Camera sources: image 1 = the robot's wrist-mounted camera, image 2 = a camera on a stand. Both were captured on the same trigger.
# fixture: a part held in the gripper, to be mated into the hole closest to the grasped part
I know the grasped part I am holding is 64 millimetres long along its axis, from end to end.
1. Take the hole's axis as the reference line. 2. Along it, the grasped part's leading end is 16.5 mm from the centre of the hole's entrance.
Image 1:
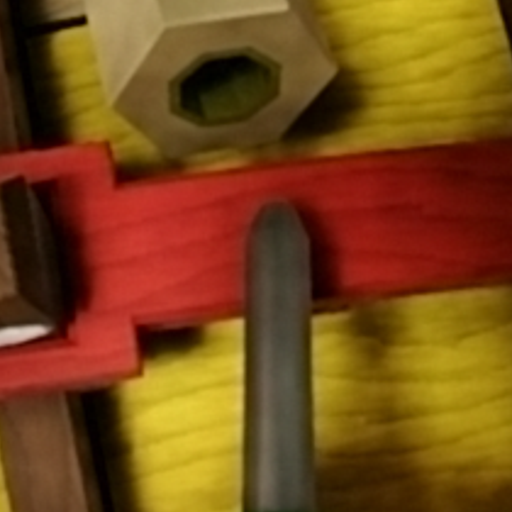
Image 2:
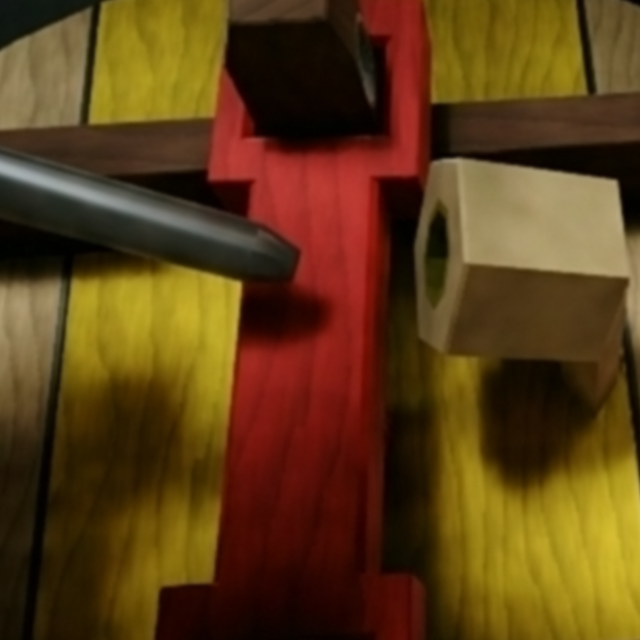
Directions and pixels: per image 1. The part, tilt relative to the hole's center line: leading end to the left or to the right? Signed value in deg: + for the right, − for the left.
13
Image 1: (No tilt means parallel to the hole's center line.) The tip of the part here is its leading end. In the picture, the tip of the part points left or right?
right
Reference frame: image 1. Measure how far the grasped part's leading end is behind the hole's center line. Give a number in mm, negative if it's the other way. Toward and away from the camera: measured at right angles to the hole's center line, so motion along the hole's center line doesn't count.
3
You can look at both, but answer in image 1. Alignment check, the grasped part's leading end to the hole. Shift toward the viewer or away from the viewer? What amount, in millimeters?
toward, 3 mm
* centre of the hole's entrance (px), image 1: (225, 88)
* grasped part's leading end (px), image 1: (275, 208)
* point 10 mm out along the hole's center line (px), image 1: (245, 153)
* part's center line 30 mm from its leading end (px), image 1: (277, 462)
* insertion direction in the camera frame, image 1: [-0.21, -0.90, 0.38]
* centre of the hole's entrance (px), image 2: (436, 254)
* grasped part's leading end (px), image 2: (297, 265)
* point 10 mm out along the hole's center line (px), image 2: (355, 247)
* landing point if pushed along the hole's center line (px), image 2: (433, 276)
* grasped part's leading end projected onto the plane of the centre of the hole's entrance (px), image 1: (241, 98)
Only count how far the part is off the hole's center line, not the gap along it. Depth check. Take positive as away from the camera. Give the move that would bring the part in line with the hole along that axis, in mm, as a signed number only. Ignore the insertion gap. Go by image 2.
-1
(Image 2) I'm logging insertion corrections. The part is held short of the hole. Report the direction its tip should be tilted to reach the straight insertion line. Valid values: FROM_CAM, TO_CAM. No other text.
FROM_CAM
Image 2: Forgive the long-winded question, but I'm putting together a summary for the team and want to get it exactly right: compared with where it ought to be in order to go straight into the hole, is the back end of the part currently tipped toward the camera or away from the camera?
Away
